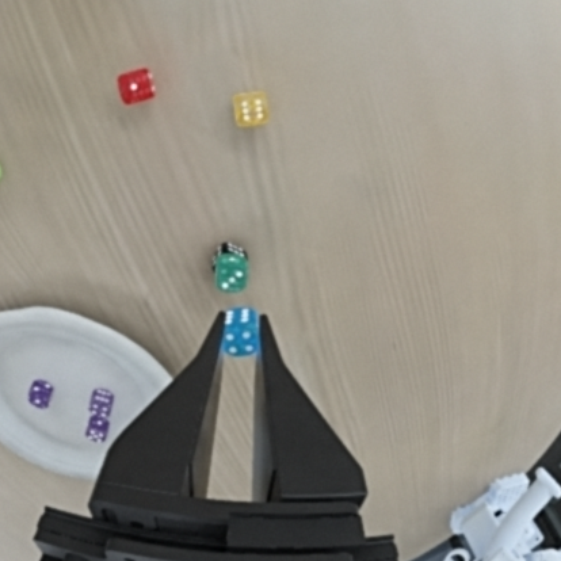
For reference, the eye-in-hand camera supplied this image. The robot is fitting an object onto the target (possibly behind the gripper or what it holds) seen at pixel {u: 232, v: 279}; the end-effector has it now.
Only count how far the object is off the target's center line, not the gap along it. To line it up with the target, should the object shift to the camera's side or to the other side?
the camera's side
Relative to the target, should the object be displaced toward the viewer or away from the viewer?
Toward the viewer
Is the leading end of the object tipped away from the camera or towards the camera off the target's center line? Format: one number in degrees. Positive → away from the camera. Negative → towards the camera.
1
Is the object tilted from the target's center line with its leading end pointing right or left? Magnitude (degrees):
6° right
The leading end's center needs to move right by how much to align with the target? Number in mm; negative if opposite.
-1.6
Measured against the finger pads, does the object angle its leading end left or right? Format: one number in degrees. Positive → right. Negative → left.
0
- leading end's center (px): (241, 321)
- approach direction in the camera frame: [-0.09, -0.29, 0.95]
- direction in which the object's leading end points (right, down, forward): [0.03, -0.29, 0.96]
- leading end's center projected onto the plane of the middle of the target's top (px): (236, 284)
